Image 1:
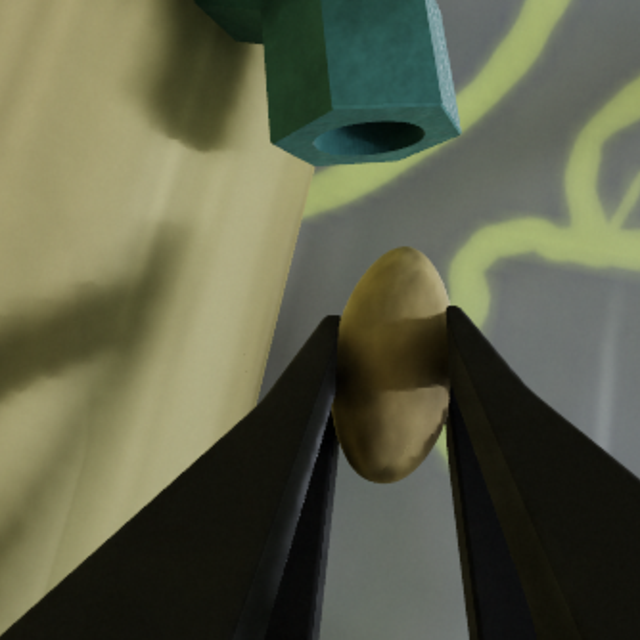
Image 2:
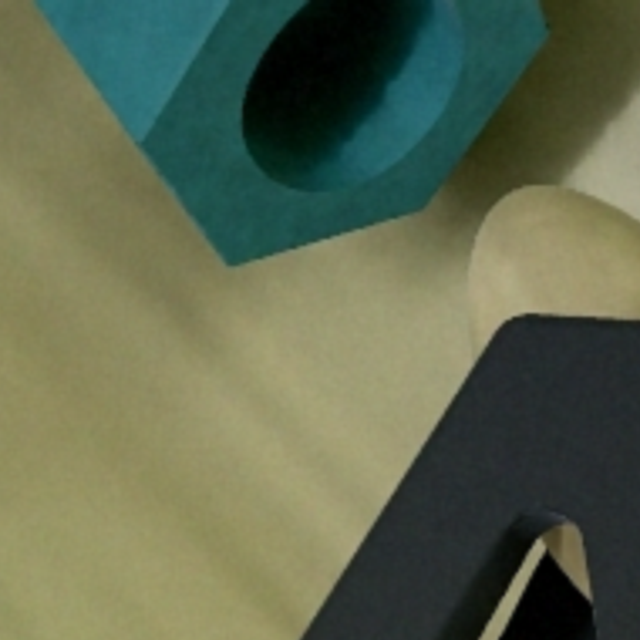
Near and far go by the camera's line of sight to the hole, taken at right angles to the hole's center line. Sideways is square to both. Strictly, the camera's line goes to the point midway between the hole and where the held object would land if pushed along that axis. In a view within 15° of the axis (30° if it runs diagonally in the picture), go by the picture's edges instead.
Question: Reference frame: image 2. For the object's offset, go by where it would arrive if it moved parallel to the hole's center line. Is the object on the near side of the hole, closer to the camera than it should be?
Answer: Yes
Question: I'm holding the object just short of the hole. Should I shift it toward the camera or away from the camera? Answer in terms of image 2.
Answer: I should shift it away from the camera.
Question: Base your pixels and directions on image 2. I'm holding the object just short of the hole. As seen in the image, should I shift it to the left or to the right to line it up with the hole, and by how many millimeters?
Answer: To the left, 4.3 mm
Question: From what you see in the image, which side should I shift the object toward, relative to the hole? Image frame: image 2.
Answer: The left
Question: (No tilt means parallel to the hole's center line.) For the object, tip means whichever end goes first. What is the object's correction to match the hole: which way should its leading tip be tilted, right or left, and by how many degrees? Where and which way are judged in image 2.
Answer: Left, 10 degrees
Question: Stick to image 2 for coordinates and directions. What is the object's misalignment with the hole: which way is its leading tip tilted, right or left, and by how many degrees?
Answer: Right, 10 degrees
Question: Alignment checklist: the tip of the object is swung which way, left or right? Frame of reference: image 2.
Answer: right
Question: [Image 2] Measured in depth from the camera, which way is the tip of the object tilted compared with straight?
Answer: Toward the camera
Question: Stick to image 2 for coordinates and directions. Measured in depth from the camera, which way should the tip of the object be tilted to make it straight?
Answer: Away from the camera
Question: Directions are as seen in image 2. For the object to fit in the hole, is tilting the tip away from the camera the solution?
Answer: Yes
